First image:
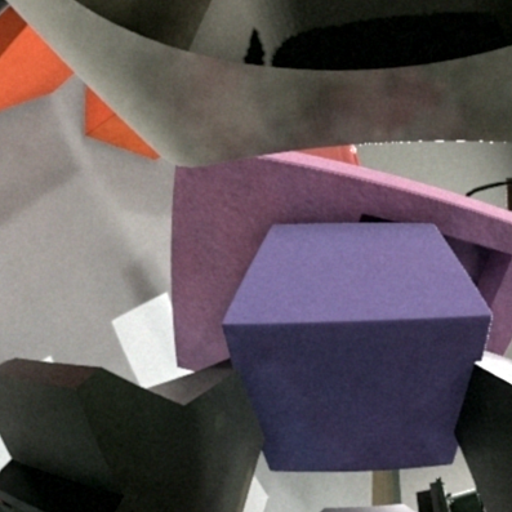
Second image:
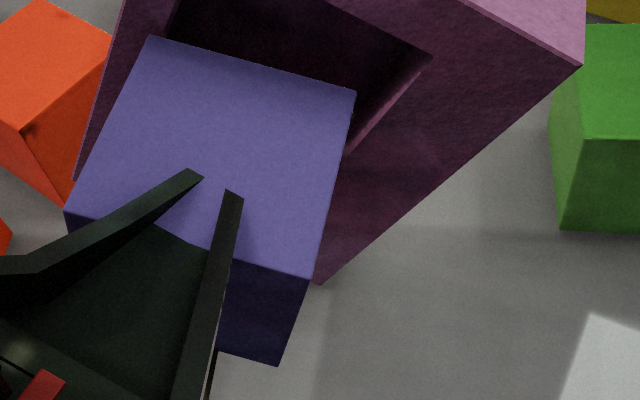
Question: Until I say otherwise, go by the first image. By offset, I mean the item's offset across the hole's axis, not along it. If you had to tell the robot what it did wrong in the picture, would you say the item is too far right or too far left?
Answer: I'd say it's too far left.

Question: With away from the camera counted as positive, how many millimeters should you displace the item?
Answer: 11.0 mm

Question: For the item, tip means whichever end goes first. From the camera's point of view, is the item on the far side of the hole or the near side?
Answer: The near side

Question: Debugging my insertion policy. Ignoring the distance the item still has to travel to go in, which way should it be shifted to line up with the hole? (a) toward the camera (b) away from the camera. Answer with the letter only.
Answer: b

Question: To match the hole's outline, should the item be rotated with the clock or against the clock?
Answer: with
